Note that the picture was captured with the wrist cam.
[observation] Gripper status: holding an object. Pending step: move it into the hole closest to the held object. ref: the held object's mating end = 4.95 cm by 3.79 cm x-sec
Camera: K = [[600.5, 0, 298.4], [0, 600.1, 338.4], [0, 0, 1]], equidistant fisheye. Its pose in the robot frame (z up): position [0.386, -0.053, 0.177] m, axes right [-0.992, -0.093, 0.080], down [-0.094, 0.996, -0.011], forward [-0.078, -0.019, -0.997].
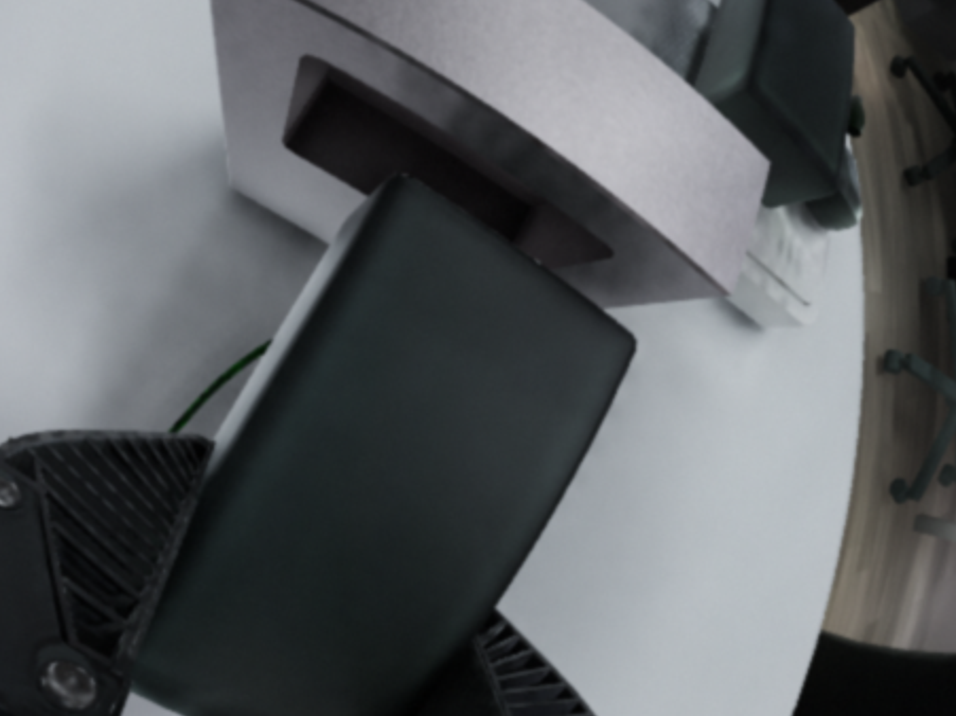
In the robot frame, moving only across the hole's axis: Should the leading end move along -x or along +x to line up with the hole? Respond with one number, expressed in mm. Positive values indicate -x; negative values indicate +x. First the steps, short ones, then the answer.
Move right ≈ -15.3 mm, along [-0.89, 0.41, 0.20]
Move to the far side ≈ -5.4 mm, along [-0.18, 0.08, -0.98]
x: -15.3 × -0.89 + -5.4 × -0.18 = 14.6 mm
Answer: -14.6
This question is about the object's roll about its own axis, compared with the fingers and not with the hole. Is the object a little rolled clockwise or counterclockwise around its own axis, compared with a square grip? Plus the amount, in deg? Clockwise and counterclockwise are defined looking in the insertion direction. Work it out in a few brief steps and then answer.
Across its leading end, its midline runs from (371, 190) to (585, 332)
Square in the fingers, that would run from (371, 189) to (585, 332)
So it's rolled about 0°
Answer: 0 degrees
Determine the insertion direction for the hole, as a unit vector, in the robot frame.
[-0.42, -0.91, 0.00]
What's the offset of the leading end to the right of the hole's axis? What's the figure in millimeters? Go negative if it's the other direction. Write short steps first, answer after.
Leading end at (486, 263), hole at (426, 187)
Gap along the axis ≈ 5.1 mm
Pushed straight in, it lands at (498, 239)
Its miss has a component of 87.9 px right
Scale that way ≈ 5.73 px/mm
Offset = 87.9 / 5.73 = 15.3 mm
Answer: 15.3
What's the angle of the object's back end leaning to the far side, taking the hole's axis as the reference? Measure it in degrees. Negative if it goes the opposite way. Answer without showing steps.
1
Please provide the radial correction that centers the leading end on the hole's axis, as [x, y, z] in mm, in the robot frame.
[14.6, -6.8, 2.2]
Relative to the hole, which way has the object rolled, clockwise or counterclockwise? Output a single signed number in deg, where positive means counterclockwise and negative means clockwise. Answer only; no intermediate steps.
-1
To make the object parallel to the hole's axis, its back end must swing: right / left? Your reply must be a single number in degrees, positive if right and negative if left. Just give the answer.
0
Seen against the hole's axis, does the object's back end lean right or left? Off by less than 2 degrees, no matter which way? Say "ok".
ok
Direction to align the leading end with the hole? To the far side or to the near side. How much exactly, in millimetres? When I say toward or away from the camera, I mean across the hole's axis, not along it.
Near side, 5.4 mm
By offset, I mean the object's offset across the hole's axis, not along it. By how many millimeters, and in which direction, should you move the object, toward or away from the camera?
5.4 mm toward the camera
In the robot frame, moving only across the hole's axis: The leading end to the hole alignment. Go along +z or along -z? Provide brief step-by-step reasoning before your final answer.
Move right ≈ -15.3 mm, along [-0.89, 0.41, 0.20]
Move to the far side ≈ -5.4 mm, along [-0.18, 0.08, -0.98]
z: -15.3 × 0.2 + -5.4 × -0.98 = 2.2 mm
Answer: +z
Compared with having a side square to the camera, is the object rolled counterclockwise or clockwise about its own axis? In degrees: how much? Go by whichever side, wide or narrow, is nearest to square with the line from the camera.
Clockwise, 17 degrees
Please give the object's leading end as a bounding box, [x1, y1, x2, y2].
[352, 159, 644, 332]
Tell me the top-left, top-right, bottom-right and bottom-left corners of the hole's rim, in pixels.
(298, 46), (620, 254), (504, 283), (281, 146)
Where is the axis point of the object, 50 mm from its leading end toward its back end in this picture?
(343, 513)
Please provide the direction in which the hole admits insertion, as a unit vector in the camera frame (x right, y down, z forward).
[0.50, -0.86, 0.05]
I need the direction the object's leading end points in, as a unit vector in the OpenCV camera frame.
[0.50, -0.86, 0.04]
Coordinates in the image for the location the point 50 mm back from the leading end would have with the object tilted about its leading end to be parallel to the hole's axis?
(345, 514)
